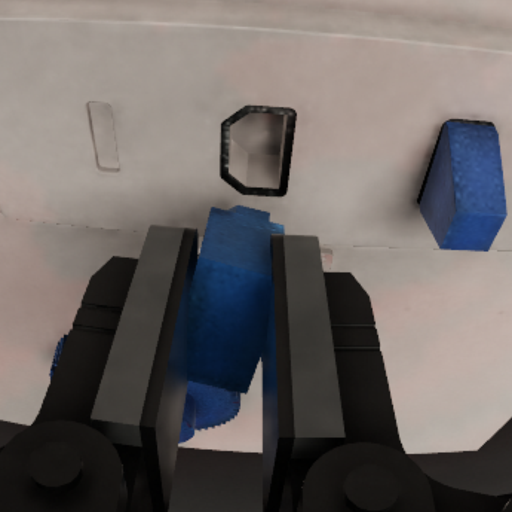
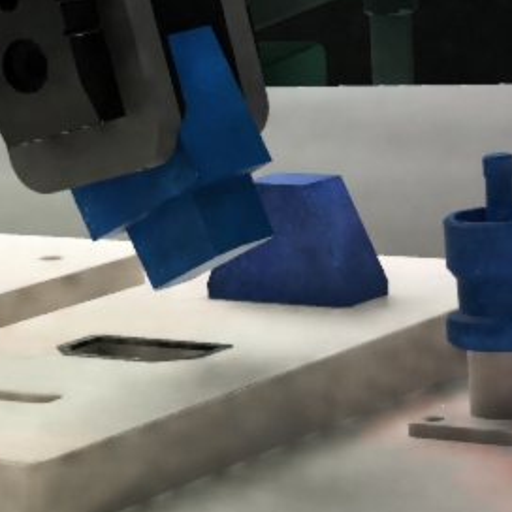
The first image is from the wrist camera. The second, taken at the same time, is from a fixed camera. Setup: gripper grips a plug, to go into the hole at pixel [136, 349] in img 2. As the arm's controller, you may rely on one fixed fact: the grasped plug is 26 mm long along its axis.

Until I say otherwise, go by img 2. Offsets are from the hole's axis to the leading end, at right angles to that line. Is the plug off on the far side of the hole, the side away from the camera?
No

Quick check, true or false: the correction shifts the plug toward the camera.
False

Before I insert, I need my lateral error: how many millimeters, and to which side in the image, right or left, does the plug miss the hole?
9 mm, right

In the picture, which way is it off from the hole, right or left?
right

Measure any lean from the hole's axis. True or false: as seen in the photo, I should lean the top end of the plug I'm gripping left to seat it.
False

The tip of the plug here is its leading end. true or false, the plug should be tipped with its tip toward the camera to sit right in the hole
false
